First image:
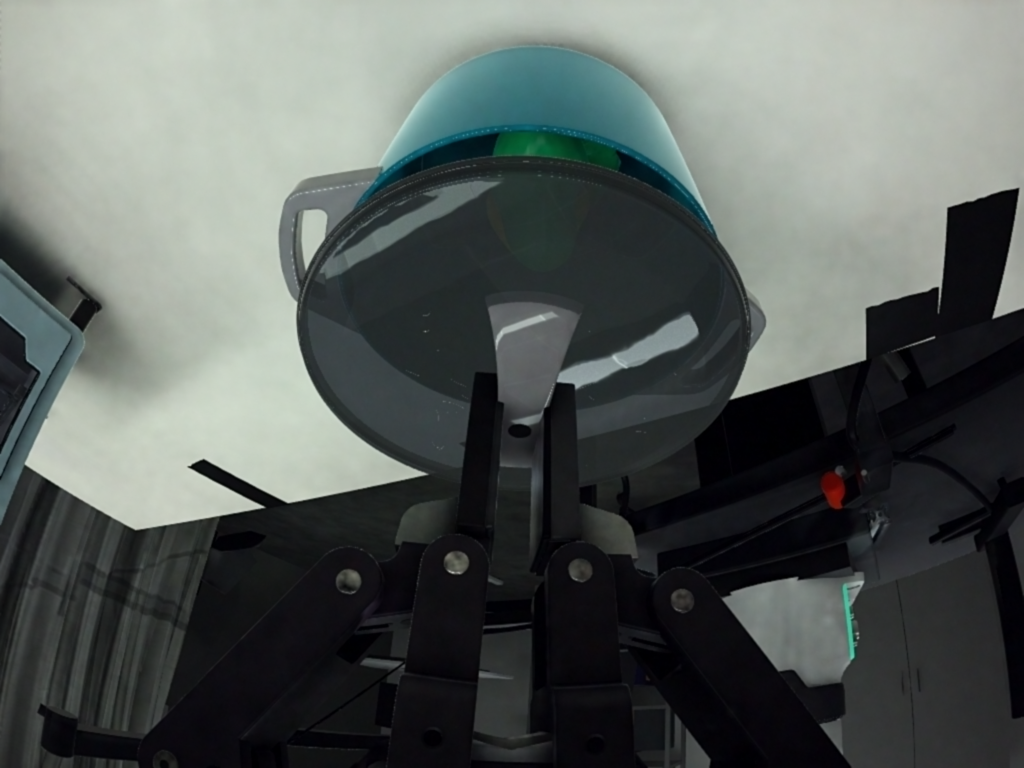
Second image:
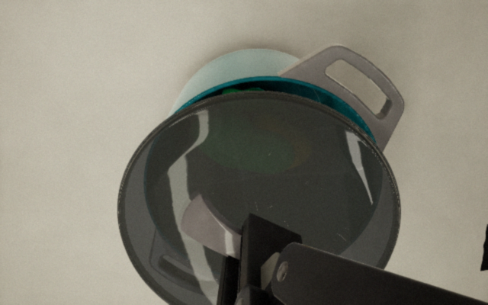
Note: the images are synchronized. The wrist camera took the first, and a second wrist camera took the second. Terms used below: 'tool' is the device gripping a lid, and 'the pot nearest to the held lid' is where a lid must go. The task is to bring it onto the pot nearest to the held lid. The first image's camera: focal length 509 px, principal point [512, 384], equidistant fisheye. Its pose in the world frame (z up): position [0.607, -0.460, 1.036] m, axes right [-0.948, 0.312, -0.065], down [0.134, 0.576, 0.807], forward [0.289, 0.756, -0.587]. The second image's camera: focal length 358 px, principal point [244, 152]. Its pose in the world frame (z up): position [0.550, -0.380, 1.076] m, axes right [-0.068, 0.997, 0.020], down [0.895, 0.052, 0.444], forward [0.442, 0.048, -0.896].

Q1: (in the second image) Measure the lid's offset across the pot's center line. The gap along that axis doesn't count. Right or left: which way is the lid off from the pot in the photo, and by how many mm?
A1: Left, 4 mm

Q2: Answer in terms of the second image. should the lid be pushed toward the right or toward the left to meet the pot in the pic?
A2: toward the right

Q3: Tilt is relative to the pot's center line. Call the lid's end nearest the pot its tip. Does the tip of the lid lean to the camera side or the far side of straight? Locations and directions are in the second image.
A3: It leans to the far side, by 3°.

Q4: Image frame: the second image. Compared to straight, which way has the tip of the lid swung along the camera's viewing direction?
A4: Away from the camera
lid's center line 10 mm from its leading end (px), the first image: [521, 398]
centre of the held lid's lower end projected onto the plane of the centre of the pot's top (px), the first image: [527, 295]
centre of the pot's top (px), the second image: [263, 194]
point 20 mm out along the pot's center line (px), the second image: [266, 220]
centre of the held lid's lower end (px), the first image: [522, 366]
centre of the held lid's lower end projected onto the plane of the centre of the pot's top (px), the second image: [254, 192]
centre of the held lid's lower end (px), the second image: [256, 225]
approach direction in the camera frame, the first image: [0.07, -0.81, 0.59]
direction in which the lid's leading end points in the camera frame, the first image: [0.04, -0.76, 0.64]

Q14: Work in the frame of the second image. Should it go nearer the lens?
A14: No

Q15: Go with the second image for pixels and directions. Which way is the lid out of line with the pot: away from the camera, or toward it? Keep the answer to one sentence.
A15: It is out of line toward the camera.
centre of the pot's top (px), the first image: [528, 307]
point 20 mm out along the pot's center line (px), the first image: [524, 361]

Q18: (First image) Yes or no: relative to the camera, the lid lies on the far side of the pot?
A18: No
